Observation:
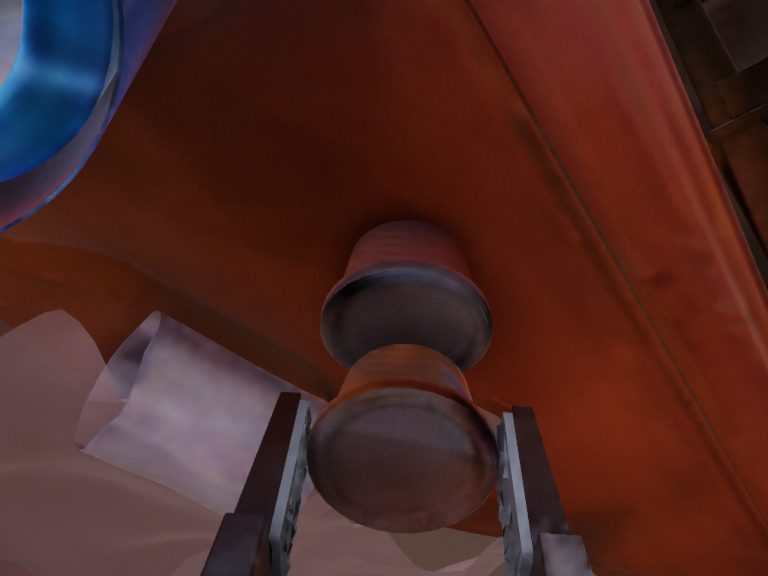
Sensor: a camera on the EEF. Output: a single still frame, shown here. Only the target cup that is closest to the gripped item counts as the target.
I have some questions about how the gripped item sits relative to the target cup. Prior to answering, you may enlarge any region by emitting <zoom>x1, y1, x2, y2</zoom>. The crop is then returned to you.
<zoom>170, 190, 530, 550</zoom>
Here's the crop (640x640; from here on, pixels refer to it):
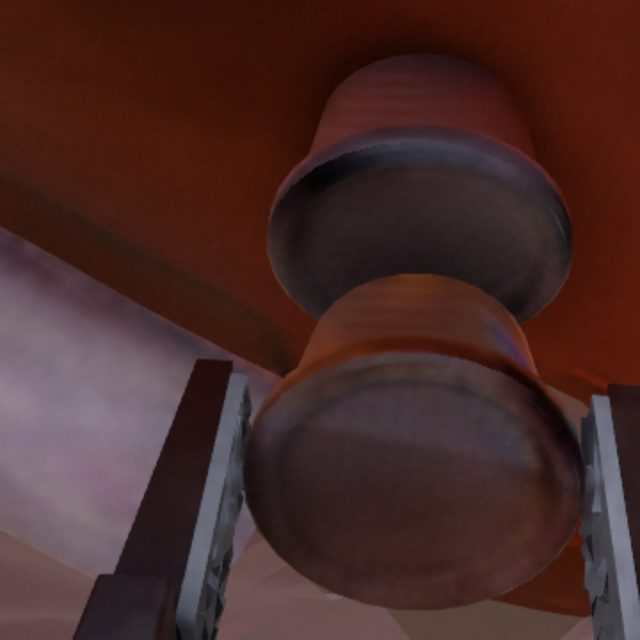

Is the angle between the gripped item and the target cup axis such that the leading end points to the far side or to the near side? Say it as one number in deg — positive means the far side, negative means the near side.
14
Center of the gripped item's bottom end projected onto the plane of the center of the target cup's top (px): (420, 314)
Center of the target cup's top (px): (419, 259)
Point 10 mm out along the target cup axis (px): (417, 317)
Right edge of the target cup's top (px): (574, 264)

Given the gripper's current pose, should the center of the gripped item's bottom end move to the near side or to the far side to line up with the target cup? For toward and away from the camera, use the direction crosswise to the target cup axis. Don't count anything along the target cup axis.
Near side

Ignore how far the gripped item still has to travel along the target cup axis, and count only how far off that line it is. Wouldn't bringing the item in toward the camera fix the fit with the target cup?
Yes
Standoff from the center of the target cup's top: 8.1 mm
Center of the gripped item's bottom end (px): (418, 361)
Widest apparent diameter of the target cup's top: 307 px
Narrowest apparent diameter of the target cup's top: 206 px
